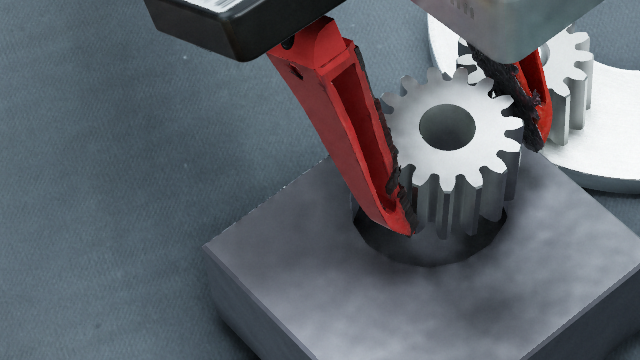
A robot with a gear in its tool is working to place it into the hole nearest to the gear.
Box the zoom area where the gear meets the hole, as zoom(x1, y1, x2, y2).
zoom(280, 0, 640, 360)
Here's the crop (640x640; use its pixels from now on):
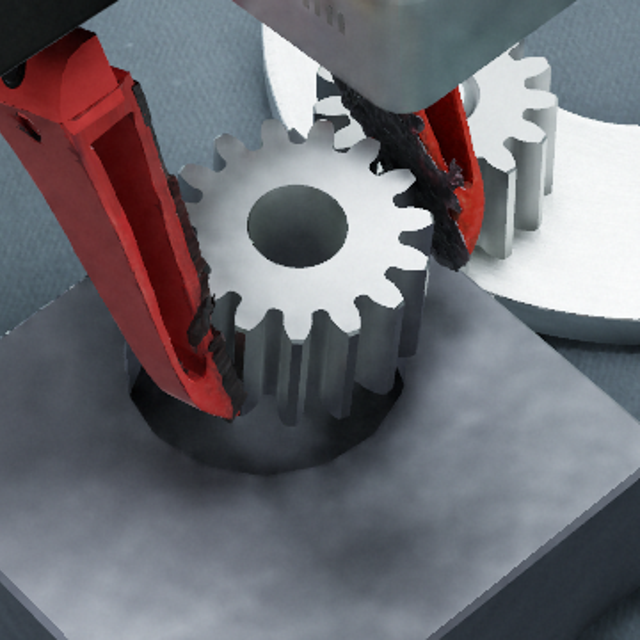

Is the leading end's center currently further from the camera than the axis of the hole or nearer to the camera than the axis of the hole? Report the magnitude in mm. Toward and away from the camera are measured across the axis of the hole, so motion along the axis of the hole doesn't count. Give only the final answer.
further, 2 mm

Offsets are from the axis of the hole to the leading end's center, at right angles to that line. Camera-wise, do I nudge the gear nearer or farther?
nearer

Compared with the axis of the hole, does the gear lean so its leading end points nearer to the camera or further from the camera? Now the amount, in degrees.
further, 3°

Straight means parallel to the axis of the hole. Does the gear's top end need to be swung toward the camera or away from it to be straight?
The top end needs to be swung away from the camera.

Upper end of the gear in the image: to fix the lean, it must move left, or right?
left
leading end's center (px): (290, 314)
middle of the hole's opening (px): (265, 355)
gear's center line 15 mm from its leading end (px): (294, 263)
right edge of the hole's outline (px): (408, 348)
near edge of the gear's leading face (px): (295, 427)
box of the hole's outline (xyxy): [124, 242, 407, 475]
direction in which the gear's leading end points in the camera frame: [0.01, 0.54, 0.84]
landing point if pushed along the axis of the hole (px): (291, 343)
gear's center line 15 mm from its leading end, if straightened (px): (288, 259)
